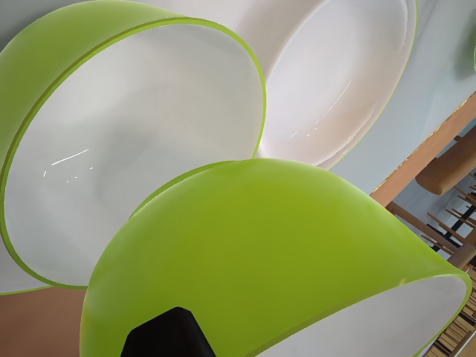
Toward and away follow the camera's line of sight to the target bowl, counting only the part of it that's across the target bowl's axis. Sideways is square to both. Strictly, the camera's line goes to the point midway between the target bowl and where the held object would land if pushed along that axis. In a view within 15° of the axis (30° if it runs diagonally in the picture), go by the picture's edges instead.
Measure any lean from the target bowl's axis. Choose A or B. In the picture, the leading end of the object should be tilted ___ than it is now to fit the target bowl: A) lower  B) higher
A
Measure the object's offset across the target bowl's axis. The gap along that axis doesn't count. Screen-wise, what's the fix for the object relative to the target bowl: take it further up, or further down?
Take it further up on the screen.
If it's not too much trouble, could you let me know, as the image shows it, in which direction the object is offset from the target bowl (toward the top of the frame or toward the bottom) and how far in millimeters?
Toward the bottom of the frame, 3.2 mm
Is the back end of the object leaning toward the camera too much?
Yes
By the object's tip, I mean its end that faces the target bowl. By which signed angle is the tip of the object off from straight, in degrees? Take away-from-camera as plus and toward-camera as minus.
+3°
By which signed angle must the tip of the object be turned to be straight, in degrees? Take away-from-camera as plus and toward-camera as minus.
-3°
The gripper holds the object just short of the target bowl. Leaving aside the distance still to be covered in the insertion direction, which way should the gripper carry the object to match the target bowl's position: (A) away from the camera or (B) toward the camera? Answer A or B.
B
